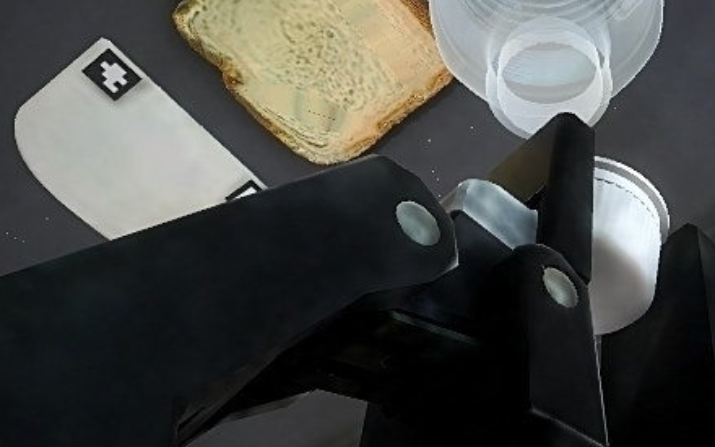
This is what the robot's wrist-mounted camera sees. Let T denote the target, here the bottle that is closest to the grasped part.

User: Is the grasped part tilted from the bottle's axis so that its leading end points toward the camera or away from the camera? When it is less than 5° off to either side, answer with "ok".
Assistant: Toward
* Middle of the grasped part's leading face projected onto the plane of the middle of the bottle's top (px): [577, 110]
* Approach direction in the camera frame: [0.00, -0.54, 0.84]
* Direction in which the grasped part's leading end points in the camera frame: [0.21, -0.63, 0.74]
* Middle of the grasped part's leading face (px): [589, 215]
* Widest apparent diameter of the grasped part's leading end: 159 px
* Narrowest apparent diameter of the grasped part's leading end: 115 px
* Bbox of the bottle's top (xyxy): [497, 42, 602, 136]
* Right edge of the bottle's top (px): [603, 86]
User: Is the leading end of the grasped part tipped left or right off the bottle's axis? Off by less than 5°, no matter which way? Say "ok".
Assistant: Right
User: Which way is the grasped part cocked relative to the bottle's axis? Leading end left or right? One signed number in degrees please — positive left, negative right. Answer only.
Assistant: -13
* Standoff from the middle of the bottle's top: 38.2 mm
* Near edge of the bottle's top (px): [545, 41]
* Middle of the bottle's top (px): [550, 91]
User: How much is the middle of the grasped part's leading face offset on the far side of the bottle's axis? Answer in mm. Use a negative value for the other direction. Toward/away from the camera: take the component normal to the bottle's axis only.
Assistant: 5.0
